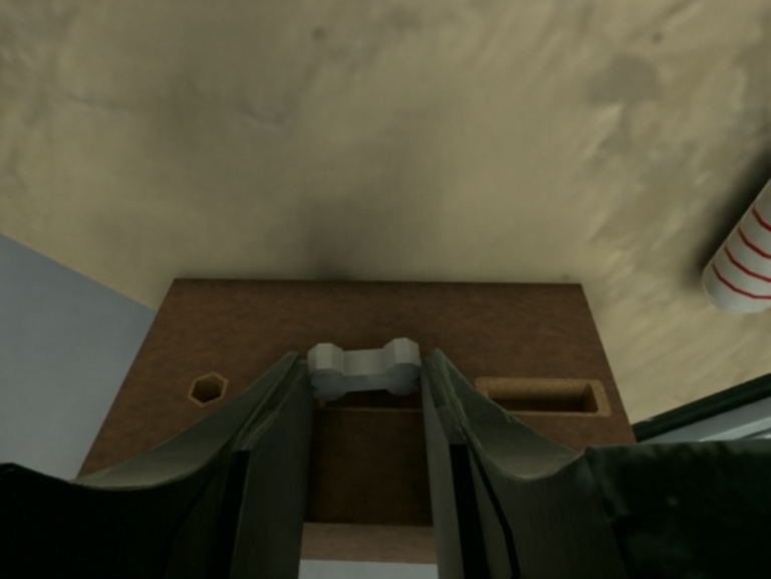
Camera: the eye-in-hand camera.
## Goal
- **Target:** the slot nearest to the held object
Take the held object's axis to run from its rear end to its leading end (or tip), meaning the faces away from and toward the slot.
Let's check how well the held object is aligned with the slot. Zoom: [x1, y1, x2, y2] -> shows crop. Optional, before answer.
[240, 280, 450, 490]
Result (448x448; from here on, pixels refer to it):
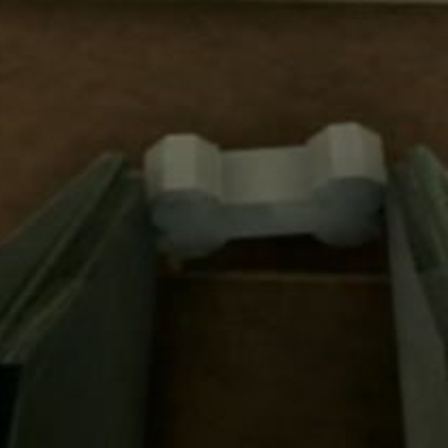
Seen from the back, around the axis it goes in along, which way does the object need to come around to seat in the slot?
Clockwise
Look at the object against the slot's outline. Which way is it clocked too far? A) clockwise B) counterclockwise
B
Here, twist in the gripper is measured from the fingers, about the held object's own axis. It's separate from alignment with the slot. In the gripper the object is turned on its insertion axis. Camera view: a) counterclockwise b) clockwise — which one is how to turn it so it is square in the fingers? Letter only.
b
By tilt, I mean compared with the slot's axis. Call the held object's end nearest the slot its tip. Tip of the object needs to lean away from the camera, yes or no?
No
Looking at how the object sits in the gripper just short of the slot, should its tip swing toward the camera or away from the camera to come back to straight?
Its tip should swing 3.8° toward the camera.
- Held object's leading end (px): (269, 223)
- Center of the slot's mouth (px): (282, 240)
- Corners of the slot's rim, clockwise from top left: (176, 206), (393, 211), (394, 275), (167, 269)
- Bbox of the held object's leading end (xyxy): [167, 186, 374, 263]
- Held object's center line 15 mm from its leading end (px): (264, 166)
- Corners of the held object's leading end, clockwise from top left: (168, 201), (366, 186), (374, 247), (167, 263)
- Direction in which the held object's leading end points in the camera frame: [0.02, 0.66, 0.75]
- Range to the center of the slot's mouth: 15.8 cm
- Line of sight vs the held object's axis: 30.2°
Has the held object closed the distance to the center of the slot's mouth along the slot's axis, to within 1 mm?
No
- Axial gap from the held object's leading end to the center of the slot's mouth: 5.2 mm
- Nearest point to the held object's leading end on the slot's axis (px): (281, 220)
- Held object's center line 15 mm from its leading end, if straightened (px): (263, 159)
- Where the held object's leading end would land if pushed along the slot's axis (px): (270, 243)
